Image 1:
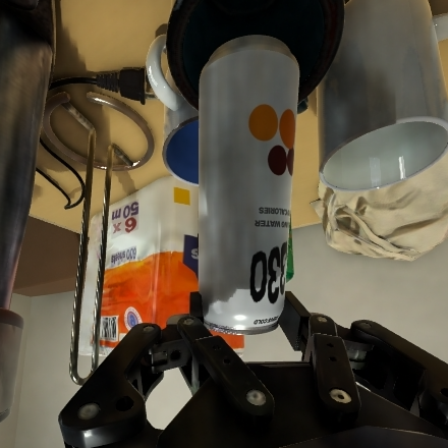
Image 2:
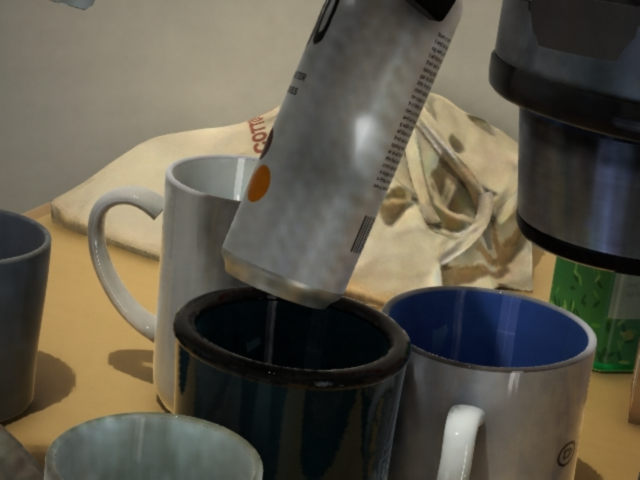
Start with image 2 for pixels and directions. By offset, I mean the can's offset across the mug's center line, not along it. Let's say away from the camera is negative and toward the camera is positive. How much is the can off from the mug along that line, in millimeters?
+12 mm

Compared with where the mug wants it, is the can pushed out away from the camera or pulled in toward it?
Pulled in

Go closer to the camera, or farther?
Farther.

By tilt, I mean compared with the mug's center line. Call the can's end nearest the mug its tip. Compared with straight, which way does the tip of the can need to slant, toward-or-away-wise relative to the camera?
Away from the camera

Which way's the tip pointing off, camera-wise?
Toward the camera.

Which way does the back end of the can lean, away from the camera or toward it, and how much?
Away from the camera, 13.1 degrees.

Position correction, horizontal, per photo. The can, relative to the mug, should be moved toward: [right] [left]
Right

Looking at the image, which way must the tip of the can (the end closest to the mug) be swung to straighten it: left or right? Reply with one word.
right

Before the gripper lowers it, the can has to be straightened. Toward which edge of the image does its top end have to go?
Left

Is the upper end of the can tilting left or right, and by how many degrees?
Right, 14.8 degrees
